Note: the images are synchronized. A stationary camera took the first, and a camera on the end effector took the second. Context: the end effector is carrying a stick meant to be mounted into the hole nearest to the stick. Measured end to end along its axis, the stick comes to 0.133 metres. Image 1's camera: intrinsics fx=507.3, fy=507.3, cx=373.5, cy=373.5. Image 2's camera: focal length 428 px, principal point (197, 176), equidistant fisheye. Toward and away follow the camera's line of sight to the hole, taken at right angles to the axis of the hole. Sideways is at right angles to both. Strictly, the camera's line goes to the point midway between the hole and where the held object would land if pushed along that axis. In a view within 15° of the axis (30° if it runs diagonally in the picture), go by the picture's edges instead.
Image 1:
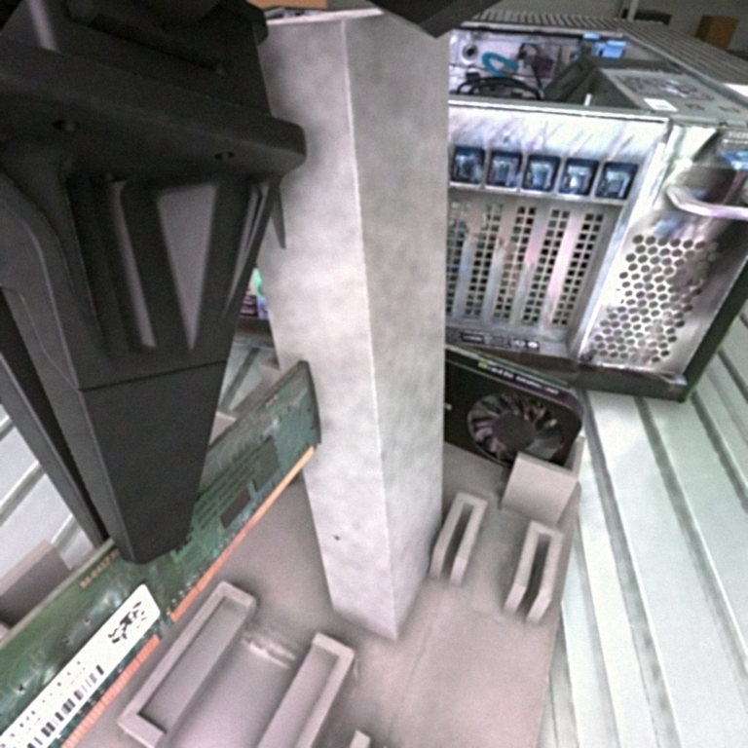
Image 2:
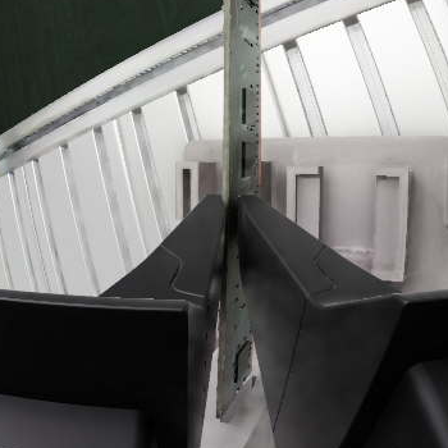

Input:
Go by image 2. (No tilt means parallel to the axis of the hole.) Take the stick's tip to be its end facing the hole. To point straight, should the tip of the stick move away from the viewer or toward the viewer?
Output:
toward
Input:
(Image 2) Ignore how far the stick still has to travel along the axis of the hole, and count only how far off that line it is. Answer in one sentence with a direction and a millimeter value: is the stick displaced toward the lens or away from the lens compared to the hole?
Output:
It is displaced 1.6 mm toward the lens.
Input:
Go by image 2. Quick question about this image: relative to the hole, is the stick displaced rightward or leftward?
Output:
It's displaced leftward.
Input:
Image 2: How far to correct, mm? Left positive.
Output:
-1.5 mm
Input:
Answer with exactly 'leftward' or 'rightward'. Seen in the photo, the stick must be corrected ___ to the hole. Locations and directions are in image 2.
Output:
rightward
